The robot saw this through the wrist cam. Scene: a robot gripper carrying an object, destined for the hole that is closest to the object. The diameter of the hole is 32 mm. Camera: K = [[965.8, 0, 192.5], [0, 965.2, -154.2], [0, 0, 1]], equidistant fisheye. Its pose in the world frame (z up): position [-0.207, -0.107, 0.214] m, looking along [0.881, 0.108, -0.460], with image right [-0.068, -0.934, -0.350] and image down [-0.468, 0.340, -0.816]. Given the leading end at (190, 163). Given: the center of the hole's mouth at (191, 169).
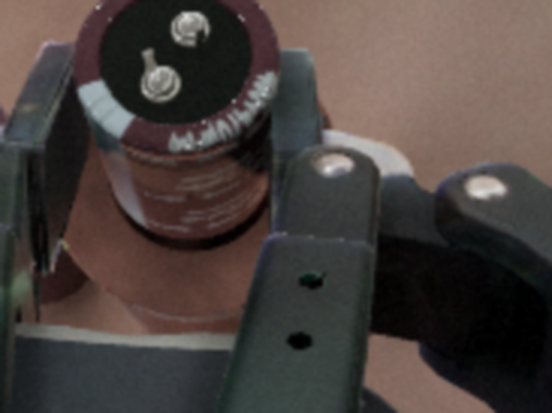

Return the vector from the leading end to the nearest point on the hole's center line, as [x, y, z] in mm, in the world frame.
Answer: [-0.1, 0.0, -0.1]

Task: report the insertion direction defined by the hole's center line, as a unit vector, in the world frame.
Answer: [0.53, 0.23, -0.82]

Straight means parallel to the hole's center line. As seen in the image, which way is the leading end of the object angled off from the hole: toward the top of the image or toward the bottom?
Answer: bottom

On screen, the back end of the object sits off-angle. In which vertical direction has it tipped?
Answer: Up

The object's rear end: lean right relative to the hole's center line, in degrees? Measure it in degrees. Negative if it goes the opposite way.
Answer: -1
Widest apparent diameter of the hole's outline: 168 px
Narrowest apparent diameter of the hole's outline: 161 px
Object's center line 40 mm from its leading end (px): (177, 70)
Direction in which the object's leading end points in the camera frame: [0.05, 0.64, 0.77]

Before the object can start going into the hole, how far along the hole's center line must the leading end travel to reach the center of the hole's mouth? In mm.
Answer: Hard to tell when looking along the axis: probably 1 to 21 mm. A look from the side would settle it.
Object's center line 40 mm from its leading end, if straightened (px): (179, 111)
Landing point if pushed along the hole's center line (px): (191, 168)
